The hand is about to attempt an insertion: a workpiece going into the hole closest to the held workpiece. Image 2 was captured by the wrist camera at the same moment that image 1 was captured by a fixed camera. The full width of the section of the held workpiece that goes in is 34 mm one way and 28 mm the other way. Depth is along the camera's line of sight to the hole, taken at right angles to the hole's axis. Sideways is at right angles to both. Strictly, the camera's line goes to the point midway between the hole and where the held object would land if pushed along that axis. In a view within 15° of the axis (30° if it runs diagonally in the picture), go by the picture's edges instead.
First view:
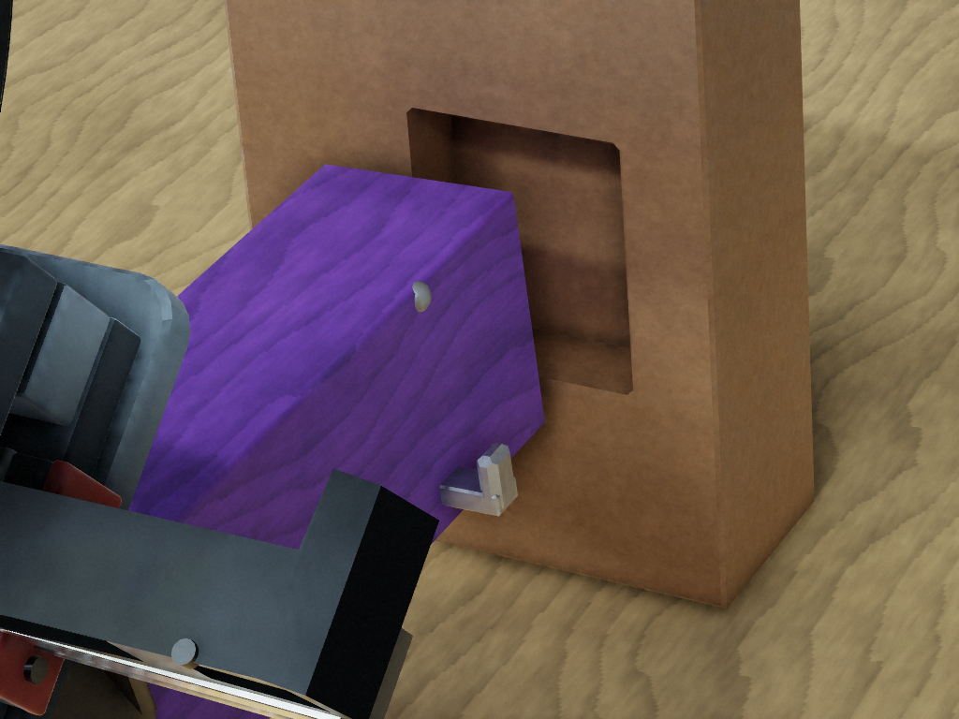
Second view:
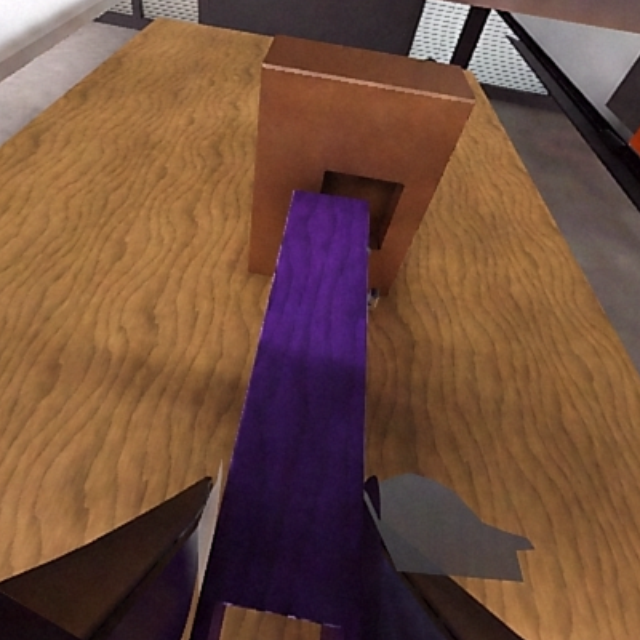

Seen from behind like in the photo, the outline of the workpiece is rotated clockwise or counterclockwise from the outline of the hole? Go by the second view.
counterclockwise
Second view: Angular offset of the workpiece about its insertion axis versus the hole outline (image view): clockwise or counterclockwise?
counterclockwise
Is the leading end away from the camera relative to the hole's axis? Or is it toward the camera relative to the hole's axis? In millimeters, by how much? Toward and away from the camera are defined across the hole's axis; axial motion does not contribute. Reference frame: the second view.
away, 4 mm
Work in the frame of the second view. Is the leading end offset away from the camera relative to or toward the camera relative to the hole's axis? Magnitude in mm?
away, 4 mm
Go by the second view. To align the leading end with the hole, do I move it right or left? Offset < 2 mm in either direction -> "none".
right
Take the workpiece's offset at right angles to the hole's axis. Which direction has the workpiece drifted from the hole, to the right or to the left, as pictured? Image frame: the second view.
It has drifted to the left.
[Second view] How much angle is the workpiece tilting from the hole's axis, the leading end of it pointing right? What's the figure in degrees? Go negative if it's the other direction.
+1
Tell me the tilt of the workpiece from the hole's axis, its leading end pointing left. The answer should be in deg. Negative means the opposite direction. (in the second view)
-1
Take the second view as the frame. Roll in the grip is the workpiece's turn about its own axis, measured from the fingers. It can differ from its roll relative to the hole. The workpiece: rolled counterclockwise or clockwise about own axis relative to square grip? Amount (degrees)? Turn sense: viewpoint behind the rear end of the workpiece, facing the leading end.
counterclockwise, 3°
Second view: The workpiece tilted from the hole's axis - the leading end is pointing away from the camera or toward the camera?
toward
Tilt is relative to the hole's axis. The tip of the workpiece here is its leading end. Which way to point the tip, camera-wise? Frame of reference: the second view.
Away from the camera.
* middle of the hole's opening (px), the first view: (520, 252)
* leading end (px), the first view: (436, 292)
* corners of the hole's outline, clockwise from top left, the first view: (405, 106), (619, 144), (633, 396), (427, 353)
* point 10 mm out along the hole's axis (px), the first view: (482, 288)
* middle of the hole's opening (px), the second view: (354, 213)
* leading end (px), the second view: (325, 226)
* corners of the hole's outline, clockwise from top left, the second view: (324, 169), (405, 184), (379, 250), (310, 238)
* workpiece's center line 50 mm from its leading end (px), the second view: (311, 339)
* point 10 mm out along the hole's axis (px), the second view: (353, 230)
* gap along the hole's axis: 5 mm
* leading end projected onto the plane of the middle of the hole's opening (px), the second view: (326, 219)
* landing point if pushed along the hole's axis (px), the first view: (453, 276)
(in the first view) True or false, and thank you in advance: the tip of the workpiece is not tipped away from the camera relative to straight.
True
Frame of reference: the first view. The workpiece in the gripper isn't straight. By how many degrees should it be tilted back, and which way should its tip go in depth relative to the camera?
2°, tip away from the camera
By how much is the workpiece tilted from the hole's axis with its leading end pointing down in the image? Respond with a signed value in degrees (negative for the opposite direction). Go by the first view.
-1
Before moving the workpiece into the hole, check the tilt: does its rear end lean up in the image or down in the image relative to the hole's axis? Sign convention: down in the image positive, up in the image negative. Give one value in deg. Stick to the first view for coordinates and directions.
+1
